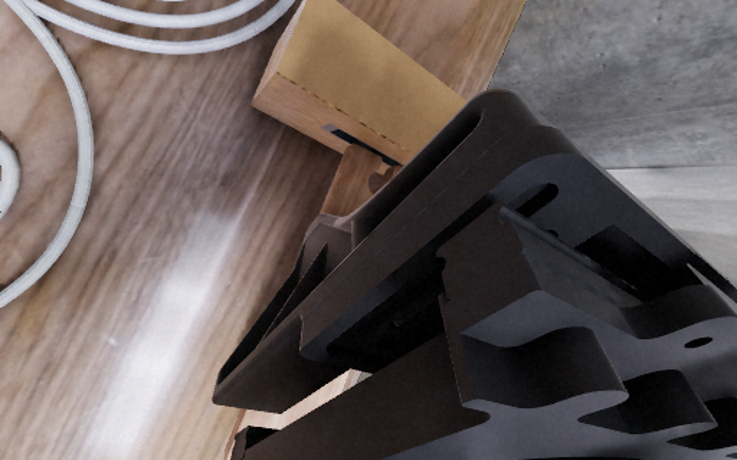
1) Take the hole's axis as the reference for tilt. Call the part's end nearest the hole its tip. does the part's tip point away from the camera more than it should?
yes
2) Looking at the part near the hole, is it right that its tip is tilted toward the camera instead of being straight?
No
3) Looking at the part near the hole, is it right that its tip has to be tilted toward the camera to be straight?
Yes
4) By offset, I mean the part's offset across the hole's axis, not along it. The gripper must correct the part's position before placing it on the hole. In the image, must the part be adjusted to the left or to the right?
To the left
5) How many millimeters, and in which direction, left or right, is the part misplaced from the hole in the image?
9.1 mm, right
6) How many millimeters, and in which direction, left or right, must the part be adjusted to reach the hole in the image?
9.1 mm, left
